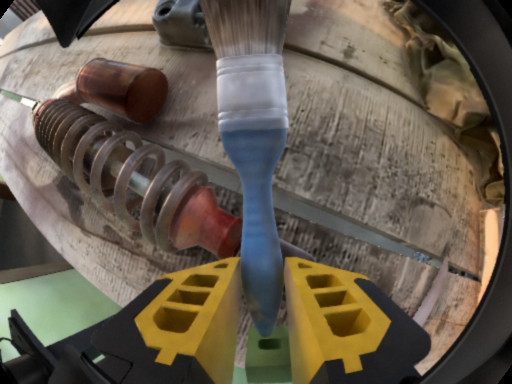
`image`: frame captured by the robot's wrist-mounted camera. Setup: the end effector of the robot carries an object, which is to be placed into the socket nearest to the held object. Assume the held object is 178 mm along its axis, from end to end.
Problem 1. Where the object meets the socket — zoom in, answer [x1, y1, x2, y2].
[220, 280, 320, 380]
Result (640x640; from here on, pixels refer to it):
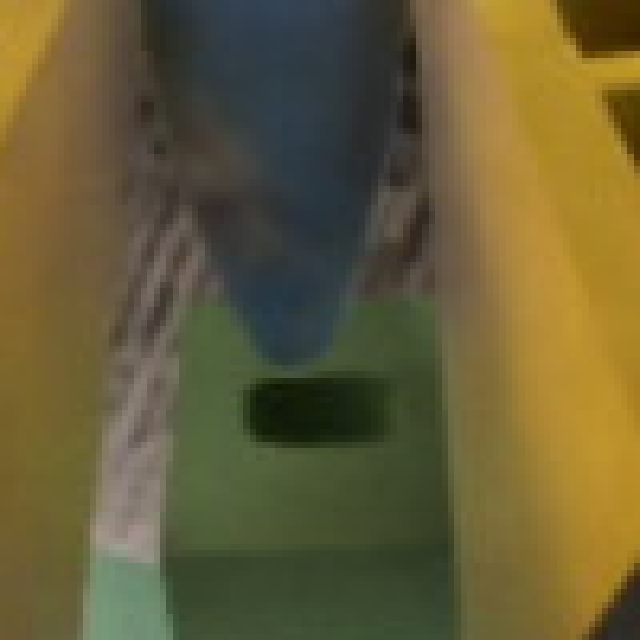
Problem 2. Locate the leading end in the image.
[291, 362]
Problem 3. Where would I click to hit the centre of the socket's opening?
[323, 409]
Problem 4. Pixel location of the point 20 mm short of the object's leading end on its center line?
[282, 192]
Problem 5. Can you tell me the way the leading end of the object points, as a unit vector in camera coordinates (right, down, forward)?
[0.06, 0.99, 0.13]
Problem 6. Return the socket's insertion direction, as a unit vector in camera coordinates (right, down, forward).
[0.04, 0.98, 0.20]
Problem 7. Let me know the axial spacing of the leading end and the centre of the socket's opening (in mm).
4.7
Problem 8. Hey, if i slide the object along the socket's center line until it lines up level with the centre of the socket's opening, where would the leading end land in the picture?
[292, 394]
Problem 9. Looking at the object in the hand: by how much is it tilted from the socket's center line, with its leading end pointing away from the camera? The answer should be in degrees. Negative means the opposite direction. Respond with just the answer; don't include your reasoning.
-3.9
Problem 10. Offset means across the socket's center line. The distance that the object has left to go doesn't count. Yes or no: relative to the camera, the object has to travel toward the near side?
Yes
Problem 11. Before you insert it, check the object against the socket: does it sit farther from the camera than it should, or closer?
Farther
